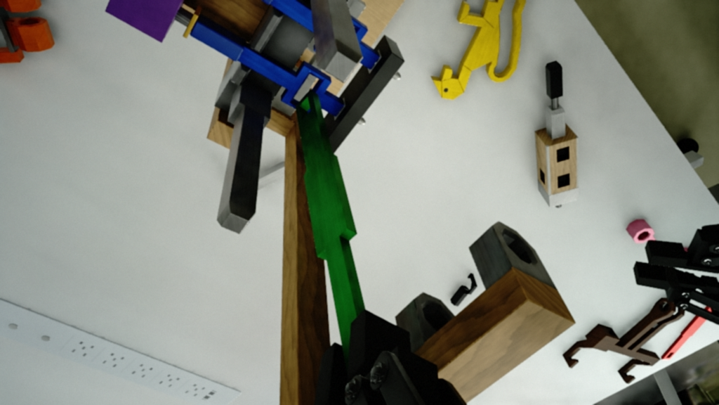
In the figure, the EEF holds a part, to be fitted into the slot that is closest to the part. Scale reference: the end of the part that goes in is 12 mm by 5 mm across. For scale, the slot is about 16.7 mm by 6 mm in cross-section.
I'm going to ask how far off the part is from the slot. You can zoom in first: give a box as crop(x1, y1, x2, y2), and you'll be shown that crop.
crop(240, 40, 350, 150)
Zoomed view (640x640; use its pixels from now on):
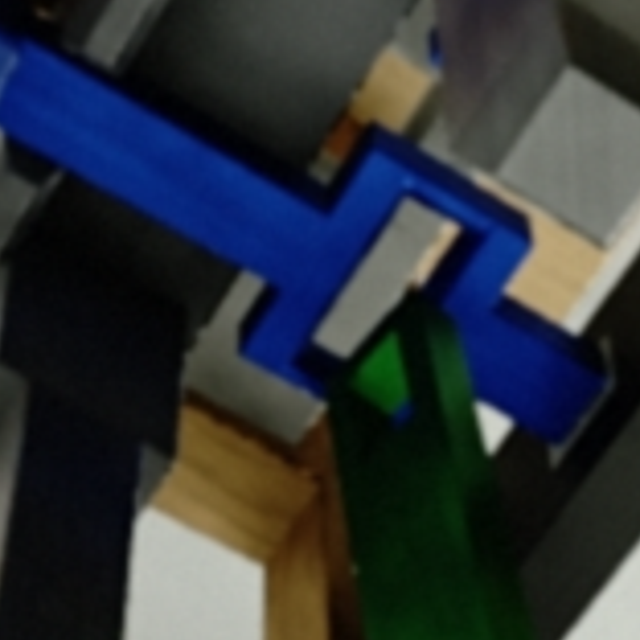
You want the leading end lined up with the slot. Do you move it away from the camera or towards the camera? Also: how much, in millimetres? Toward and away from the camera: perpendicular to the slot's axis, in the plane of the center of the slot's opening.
2.4 mm towards
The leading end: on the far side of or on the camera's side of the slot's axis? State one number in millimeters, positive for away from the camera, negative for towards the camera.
2.4
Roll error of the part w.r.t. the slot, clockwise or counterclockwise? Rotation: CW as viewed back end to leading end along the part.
Clockwise
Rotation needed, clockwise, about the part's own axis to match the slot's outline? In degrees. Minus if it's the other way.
-7
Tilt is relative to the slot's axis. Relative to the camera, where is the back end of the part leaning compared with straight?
Away from the camera
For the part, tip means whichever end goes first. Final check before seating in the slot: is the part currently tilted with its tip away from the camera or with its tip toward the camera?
It is tilted with its tip 3° toward the camera.
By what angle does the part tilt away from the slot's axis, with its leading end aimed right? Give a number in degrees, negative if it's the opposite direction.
-5
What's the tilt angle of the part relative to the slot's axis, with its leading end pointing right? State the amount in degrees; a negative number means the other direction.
-5
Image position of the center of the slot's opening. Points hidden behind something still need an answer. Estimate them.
(386, 300)
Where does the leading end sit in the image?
(384, 331)
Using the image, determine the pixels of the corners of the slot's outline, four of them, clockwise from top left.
(406, 194), (479, 237), (367, 402), (295, 361)
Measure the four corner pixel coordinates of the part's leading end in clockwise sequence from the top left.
(408, 277), (437, 298), (361, 383), (332, 363)
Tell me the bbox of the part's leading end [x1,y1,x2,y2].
[332, 277, 437, 383]
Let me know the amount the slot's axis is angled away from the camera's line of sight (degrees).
25
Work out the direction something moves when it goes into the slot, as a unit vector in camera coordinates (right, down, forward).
[-0.11, -0.61, 0.78]
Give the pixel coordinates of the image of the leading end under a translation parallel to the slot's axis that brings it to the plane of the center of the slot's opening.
(384, 326)
